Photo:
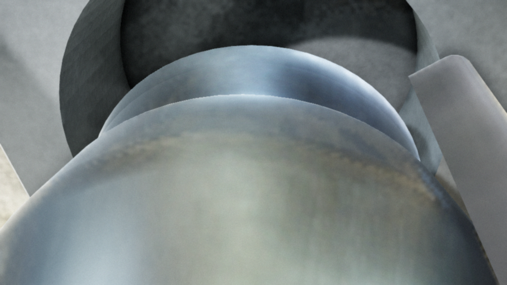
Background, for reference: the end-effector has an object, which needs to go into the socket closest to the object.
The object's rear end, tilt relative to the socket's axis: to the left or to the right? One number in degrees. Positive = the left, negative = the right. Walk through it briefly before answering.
Leading end at [254, 201]
10 mm back along its center line: [251, 247]
If it were straight, that would be at [246, 247]
The difference has a component of 4.4 px to the right
At about 7.86 px/mm, that's 4.4 / 7.86 = 0.6 mm
Its rear end leans asin(0.6 / 10) = 3° that way, so its leading end points to the left
=> -3
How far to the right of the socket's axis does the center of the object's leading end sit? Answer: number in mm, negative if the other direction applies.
+2.9
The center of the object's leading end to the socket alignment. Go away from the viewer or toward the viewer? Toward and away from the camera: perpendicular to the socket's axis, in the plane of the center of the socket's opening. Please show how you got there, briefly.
Leading end at [254, 201], socket at [247, 132]
Gap along the axis ≈ 2.6 mm
Pushed straight in, it lands at [256, 190]
Its miss has a component of 55.7 px away from the viewer
Scale that way ≈ 5.91 px/mm
Offset = 55.7 / 5.91 = 9.4 mm
=> toward
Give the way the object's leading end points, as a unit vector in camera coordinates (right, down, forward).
[0.05, -0.49, 0.87]
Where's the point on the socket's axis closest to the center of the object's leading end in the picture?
[245, 141]
